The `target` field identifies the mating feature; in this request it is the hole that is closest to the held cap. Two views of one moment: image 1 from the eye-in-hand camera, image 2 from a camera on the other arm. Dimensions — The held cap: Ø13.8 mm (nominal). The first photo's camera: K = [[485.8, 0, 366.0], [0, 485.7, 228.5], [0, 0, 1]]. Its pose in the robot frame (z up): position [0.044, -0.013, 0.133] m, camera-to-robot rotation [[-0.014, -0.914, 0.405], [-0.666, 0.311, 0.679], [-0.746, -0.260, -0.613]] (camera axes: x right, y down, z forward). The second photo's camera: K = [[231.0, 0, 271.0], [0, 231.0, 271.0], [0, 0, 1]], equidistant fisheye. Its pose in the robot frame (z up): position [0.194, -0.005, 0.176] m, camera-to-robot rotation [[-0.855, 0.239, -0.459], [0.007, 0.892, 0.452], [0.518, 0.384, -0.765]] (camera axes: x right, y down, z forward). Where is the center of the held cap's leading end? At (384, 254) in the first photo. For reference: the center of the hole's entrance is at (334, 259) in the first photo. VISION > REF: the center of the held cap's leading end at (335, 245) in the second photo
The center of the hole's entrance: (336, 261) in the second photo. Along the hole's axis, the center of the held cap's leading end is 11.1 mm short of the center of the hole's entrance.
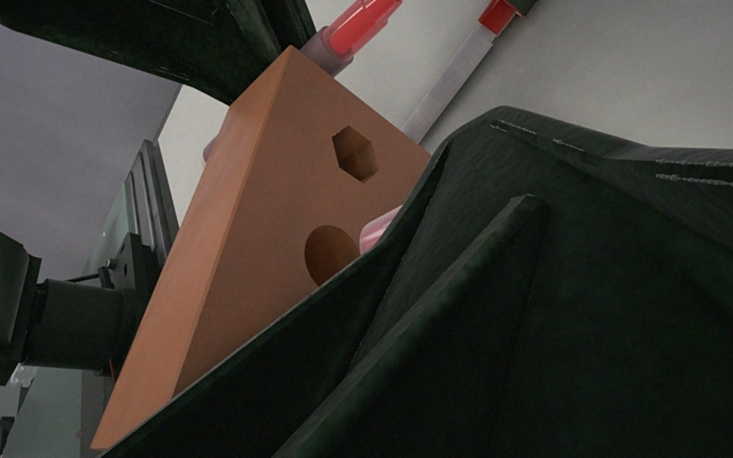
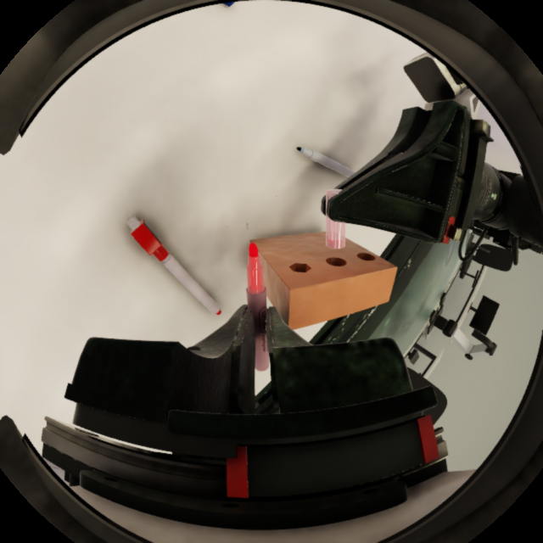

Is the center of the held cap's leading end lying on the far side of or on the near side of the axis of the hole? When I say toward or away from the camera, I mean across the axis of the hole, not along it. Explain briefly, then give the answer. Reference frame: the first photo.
The first photo: leading end at (384, 254), hole at (334, 259)
The second photo: leading end at (335, 245), hole at (336, 261)
Let g be the gap along the axis, d the offset away from the first photo's camera, and s the offset downward in the first photo
s ≈ 2.9 mm
In the first photo it looks 9.3 mm out along the axis: 0.67 g + 0.74 d - 0.02 s = 9.3
In the second photo it looks -1.9 mm across the axis (right is positive): -0.98 d + 0.2 s = -1.9
Solving: g = 11.2 mm, d = 2.5 mm
Answer: Far side
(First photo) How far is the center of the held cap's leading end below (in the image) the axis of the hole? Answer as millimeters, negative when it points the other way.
2.9
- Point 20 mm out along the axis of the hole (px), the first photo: (404, 229)
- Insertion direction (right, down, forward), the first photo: [-0.67, 0.31, 0.68]
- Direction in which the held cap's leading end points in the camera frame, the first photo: [-0.69, 0.38, 0.62]
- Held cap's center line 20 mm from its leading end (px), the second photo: (335, 217)
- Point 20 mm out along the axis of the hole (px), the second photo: (339, 234)
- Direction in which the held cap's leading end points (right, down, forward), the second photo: [0.09, 0.88, 0.46]
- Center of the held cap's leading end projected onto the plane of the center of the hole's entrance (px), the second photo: (333, 259)
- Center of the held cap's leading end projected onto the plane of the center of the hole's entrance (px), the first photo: (348, 269)
